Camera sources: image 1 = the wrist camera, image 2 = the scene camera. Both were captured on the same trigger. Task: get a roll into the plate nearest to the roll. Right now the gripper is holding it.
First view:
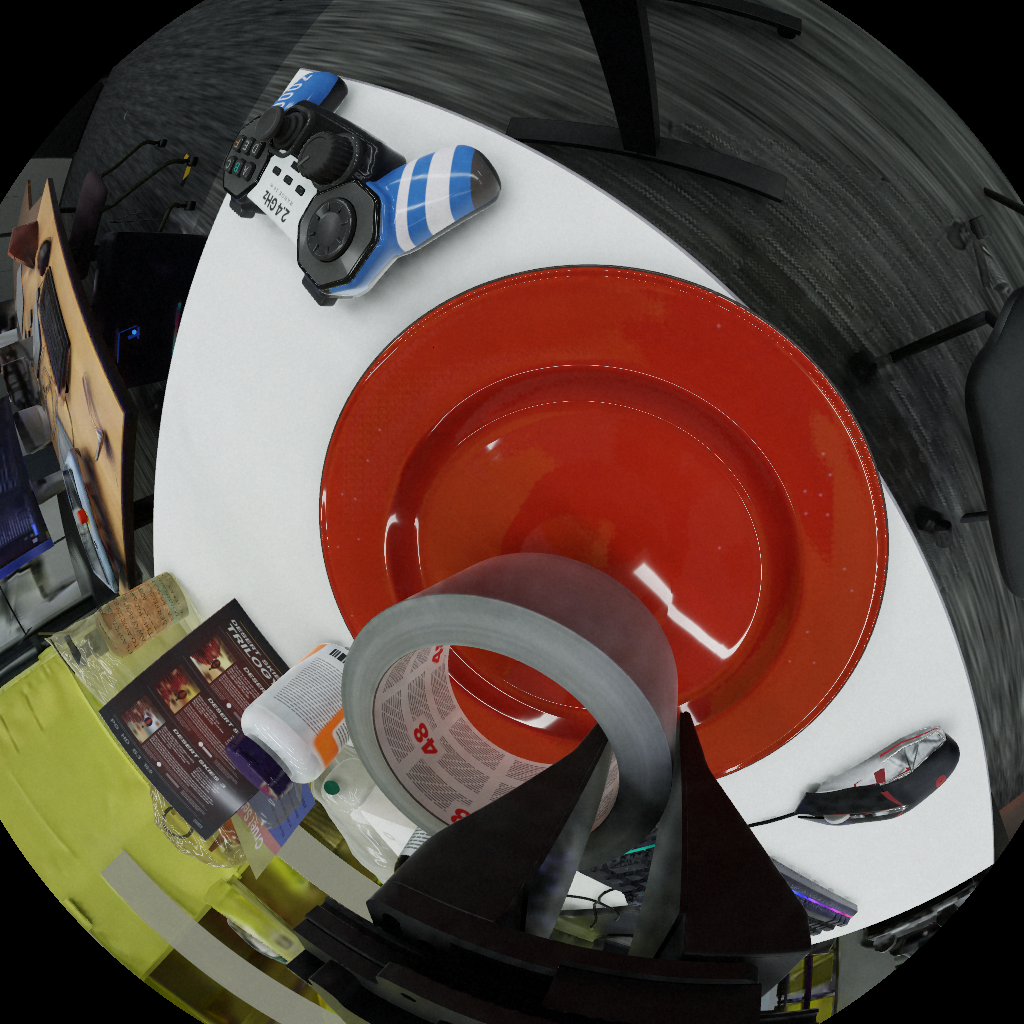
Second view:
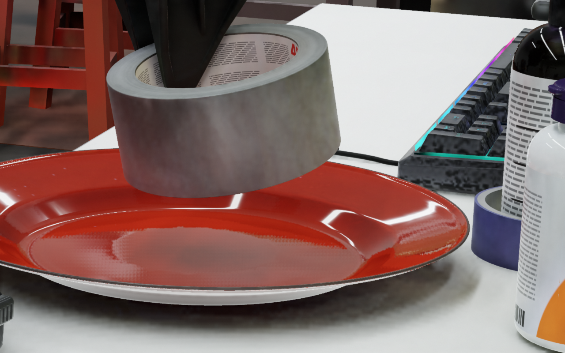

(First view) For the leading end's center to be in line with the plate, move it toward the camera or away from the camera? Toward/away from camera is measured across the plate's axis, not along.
Toward
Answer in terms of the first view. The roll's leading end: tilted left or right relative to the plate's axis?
Right
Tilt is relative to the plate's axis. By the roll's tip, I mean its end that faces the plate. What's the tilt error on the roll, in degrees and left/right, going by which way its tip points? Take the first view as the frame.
5° right
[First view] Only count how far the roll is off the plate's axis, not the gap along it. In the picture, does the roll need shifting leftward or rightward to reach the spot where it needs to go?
It needs shifting rightward.
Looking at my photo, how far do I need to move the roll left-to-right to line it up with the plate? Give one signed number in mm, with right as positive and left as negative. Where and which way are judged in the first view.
+2.1 mm
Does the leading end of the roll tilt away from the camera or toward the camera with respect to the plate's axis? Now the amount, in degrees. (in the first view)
12° away
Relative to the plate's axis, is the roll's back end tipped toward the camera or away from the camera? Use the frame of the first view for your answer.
Toward
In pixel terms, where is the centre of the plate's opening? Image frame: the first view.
(571, 618)
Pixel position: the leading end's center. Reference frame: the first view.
(537, 687)
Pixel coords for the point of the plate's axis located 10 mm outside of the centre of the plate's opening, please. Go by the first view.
(565, 633)
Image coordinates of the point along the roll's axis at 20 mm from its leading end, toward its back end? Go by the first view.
(518, 715)
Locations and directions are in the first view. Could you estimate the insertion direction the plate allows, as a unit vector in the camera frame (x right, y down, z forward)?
[0.33, -0.34, 0.88]
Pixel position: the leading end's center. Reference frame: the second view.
(232, 154)
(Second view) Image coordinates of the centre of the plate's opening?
(195, 208)
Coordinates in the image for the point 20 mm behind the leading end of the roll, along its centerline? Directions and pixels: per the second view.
(225, 115)
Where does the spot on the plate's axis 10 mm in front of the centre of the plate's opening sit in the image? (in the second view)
(196, 187)
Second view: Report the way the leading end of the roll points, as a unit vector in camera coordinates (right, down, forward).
[0.15, 0.92, 0.36]
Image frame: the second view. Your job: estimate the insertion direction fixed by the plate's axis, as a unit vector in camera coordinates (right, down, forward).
[-0.05, 0.97, 0.23]
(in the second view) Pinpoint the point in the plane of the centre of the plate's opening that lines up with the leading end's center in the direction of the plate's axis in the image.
(229, 209)
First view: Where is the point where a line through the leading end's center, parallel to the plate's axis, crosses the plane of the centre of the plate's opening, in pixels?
(555, 644)
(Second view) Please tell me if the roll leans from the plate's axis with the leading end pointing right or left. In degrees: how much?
11° right
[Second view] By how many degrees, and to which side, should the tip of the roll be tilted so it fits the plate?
11° to the left
